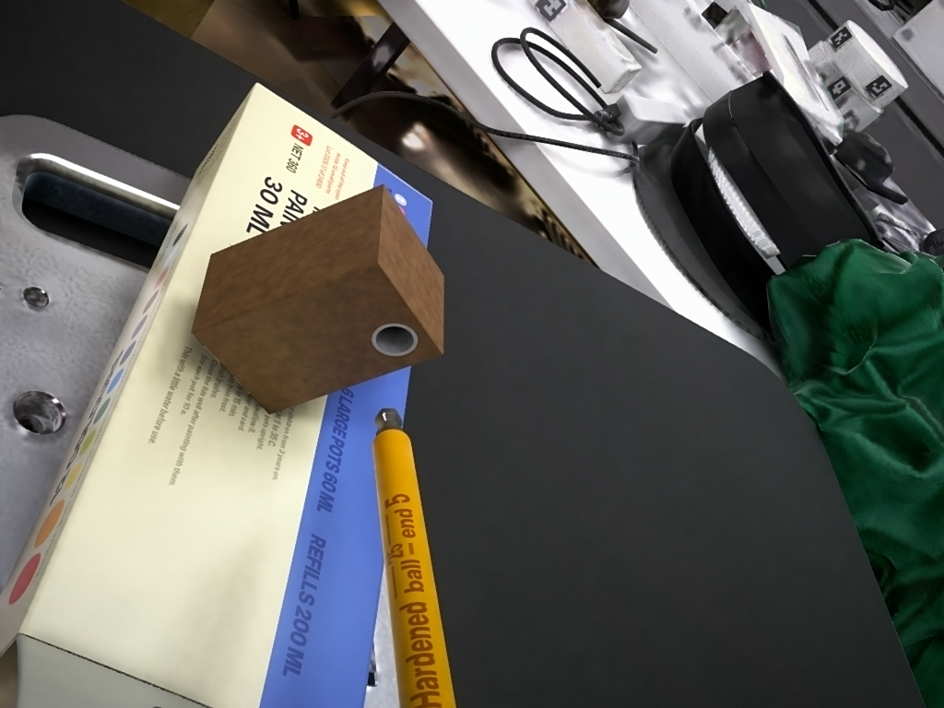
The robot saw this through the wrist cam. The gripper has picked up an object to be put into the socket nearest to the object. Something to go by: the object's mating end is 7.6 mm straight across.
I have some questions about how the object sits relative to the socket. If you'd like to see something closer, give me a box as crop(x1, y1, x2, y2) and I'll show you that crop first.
crop(210, 220, 510, 520)
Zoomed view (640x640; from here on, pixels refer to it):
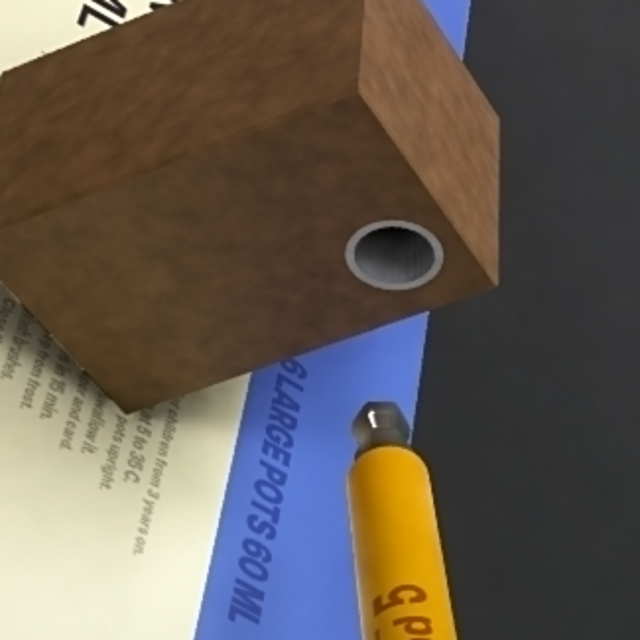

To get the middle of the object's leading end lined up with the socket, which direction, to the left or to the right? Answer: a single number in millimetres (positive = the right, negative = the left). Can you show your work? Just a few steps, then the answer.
Leading end at (379, 418), socket at (394, 255)
Gap along the axis ≈ 23.1 mm
Pushed straight in, it lands at (388, 252)
Its miss has a component of 6.1 px to the left
Scale that way ≈ 9.53 px/mm
Offset = 6.1 / 9.53 = 0.6 mm
So: 0.6

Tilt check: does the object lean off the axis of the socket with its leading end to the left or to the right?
Left

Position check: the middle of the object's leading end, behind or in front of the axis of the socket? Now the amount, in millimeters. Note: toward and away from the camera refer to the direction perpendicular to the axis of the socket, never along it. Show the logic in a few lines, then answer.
Leading end at (379, 418), socket at (394, 255)
Gap along the axis ≈ 23.1 mm
Pushed straight in, it lands at (388, 252)
Its miss has a component of 3.3 px toward the viewer
Scale that way ≈ 6.76 px/mm
Offset = 3.3 / 6.76 = 0.5 mm
So: In front, 0.5 mm

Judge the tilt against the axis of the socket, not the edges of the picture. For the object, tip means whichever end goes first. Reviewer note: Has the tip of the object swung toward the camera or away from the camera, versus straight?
The tip has swung 20° away from the camera.

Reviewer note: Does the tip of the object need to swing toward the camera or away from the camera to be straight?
The tip needs to swing 20° toward the camera.
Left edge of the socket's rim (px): (353, 253)
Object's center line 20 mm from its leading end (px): (393, 527)
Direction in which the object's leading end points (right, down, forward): [-0.14, -0.44, 0.89]
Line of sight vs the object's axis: 30°
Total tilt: 20°
